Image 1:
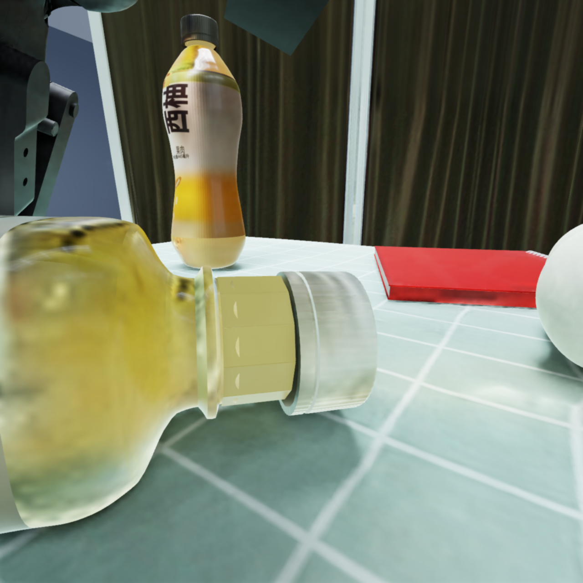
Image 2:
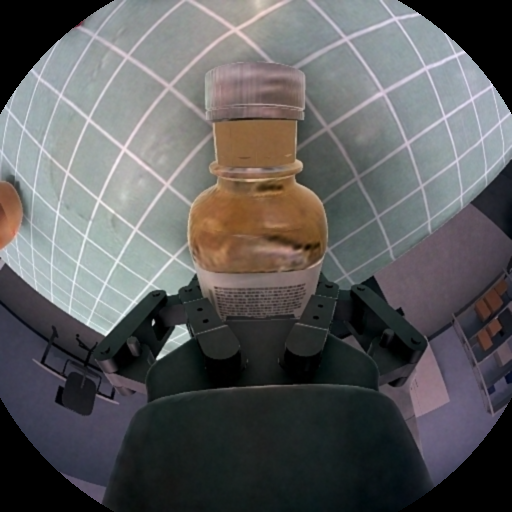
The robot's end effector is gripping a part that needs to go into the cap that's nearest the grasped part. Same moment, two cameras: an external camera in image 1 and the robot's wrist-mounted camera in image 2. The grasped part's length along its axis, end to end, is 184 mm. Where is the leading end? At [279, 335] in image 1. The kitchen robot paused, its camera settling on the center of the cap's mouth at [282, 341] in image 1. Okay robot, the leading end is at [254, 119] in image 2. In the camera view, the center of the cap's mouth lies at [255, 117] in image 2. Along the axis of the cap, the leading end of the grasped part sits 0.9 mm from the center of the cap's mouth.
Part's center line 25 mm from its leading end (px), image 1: [190, 341]
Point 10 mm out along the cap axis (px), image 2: [255, 139]
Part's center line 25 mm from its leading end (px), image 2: [256, 173]
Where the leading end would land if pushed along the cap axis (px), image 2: [254, 117]
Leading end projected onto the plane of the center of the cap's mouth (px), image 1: [282, 335]
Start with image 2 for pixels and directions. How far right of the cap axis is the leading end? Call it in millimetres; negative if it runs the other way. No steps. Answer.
-0.1
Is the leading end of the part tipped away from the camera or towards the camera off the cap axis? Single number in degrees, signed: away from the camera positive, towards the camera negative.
0.4
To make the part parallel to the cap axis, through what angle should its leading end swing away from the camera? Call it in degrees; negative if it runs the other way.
-0.4
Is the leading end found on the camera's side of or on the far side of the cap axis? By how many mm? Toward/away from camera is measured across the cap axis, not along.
1.9 mm to the camera's side
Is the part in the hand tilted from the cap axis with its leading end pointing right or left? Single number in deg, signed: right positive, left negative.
-1.3
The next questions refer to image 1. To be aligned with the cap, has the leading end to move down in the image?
Yes
